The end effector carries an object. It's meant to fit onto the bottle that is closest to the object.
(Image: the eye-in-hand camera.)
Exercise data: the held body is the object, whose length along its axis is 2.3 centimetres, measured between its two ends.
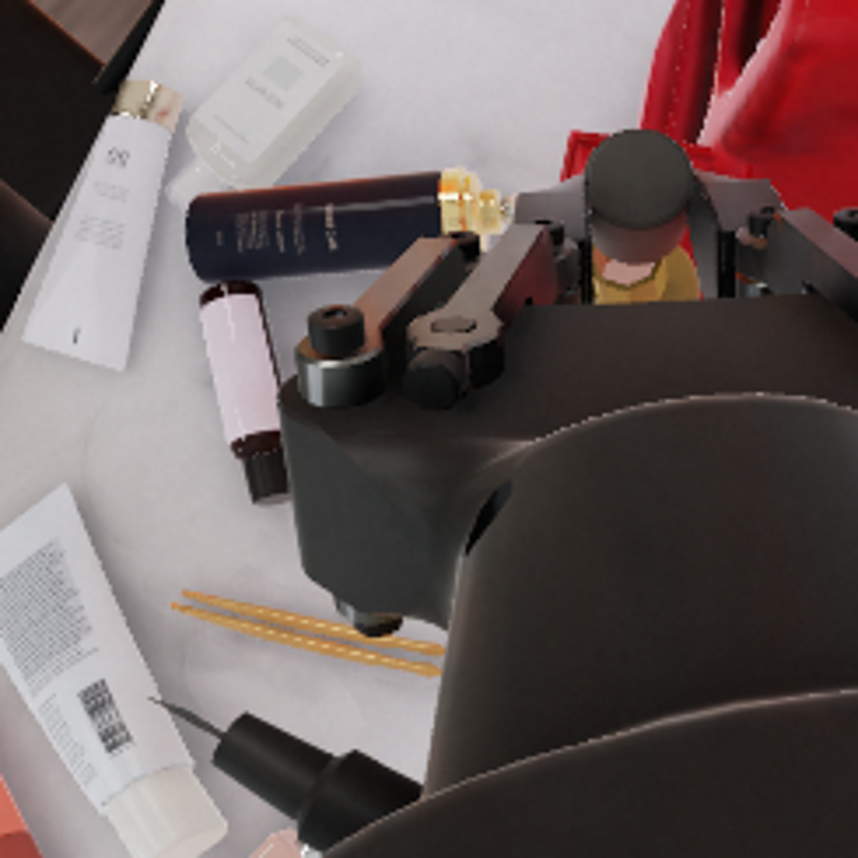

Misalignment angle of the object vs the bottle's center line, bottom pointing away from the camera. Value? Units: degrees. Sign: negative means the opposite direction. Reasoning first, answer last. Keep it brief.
Bottom at [636, 218]
20 mm back along its center line: [638, 182]
If it were straight, that would be at [631, 181]
The difference has a component of 2.5 px closer to the camera
At about 4.62 px/mm, that's 2.5 / 4.62 = 0.5 mm
Its rear end leans asin(0.5 / 20) = 1° that way, so its bottom points farther from the camera
So: 1
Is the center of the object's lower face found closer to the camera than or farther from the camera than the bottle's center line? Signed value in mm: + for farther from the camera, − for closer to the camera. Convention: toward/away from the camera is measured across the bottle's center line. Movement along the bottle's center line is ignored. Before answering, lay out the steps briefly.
Bottom at [636, 218], bottle at [624, 254]
Gap along the axis ≈ 10.6 mm
Pushed straight on, it lands at [638, 235]
Its miss has a component of 16.3 px farther from the camera
Scale that way ≈ 4.2 px/mm
Offset = 16.3 / 4.2 = 3.9 mm
So: 3.9
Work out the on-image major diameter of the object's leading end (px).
103
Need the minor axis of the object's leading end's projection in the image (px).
95
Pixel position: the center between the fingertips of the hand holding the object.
[634, 184]
